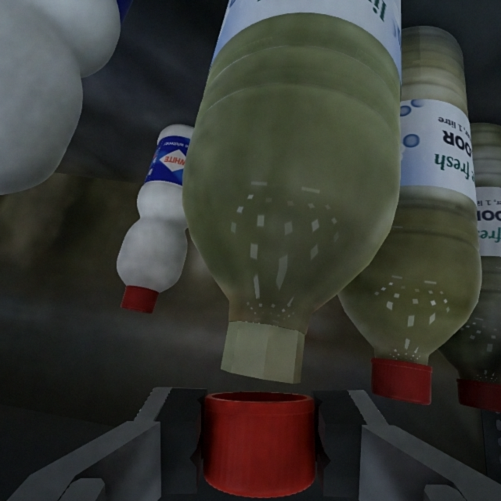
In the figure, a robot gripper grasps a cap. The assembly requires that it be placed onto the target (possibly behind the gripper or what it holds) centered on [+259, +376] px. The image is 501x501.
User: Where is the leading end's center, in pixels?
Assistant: (259, 396)
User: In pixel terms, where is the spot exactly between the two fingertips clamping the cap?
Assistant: (258, 409)
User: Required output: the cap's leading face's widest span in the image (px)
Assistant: 111 px
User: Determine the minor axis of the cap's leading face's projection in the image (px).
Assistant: 11 px
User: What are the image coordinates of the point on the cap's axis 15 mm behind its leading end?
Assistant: (259, 458)
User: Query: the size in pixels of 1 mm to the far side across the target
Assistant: 0.2
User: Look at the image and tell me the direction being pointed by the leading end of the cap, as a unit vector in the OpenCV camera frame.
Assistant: [0.01, -0.93, 0.36]
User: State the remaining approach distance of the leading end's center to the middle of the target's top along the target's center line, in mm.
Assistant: 5 mm
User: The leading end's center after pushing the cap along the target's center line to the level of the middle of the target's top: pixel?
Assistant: (261, 378)
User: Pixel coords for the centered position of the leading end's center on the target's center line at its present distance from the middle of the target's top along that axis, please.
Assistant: (257, 392)
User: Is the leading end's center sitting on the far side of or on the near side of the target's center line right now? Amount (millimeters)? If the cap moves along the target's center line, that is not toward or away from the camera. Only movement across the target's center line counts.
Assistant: Can't tell exactly from this view: somewhere between 27 mm to the near side and 4 mm to the near side. A closer look or another angle would help.
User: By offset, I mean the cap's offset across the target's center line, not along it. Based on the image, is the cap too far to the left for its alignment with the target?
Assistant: No
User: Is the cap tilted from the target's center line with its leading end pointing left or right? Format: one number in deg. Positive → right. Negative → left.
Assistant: -9
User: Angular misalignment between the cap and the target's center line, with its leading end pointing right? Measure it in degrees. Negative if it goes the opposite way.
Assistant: -9
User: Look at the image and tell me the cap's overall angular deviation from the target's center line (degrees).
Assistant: 9 degrees
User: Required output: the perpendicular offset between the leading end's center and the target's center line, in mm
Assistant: 9 mm
